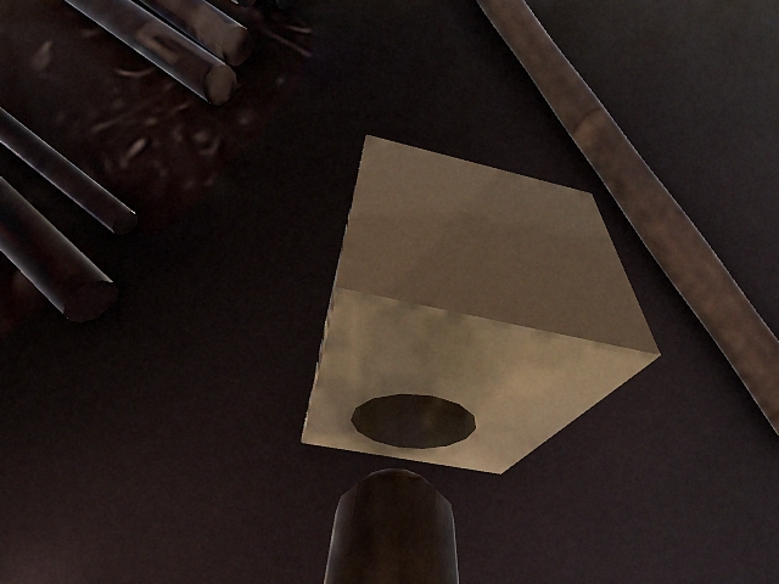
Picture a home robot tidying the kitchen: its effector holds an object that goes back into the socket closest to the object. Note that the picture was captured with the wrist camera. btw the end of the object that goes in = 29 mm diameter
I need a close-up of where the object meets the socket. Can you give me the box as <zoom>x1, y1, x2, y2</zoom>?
<zoom>250, 324, 510, 584</zoom>
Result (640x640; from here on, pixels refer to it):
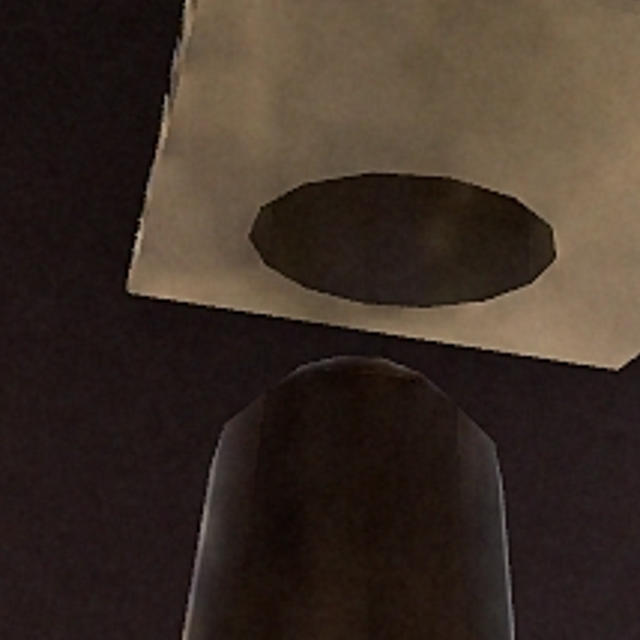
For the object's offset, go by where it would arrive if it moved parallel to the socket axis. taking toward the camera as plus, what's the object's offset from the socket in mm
-11.0 mm
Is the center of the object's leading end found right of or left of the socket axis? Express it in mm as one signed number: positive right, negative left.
-3.8
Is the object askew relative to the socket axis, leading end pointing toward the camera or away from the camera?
away
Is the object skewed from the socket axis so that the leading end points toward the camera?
no
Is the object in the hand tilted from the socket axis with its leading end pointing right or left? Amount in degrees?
left, 0.7°
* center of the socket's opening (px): (401, 247)
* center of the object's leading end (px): (358, 422)
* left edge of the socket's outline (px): (248, 238)
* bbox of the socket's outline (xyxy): [249, 173, 556, 307]
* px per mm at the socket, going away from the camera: 4.1
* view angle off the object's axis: 52.8°
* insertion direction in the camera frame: [0.06, -0.74, 0.66]
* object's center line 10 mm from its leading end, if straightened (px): (353, 530)
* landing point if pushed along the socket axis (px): (365, 287)
